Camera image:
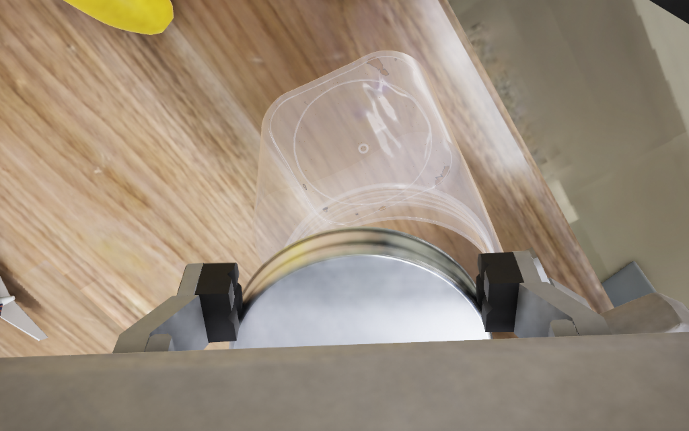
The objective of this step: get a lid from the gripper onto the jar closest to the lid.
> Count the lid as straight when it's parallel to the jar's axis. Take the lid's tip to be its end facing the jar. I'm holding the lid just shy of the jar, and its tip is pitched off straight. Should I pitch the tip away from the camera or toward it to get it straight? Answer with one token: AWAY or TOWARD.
TOWARD
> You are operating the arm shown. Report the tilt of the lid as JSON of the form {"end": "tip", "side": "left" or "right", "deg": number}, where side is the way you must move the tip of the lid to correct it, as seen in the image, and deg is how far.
{"end": "tip", "side": "left", "deg": 3}
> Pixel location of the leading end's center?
[360, 339]
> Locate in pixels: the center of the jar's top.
[393, 309]
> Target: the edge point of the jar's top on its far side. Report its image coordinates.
[403, 388]
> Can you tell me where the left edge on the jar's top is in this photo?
[283, 325]
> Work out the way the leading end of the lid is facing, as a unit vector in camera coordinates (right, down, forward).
[0.01, -0.44, 0.90]
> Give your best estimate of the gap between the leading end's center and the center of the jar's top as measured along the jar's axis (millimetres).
13.3 mm
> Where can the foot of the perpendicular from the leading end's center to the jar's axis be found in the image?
[397, 335]
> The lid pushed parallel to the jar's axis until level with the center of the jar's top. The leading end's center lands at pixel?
[357, 313]
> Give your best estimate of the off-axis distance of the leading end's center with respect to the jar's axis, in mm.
12.3 mm
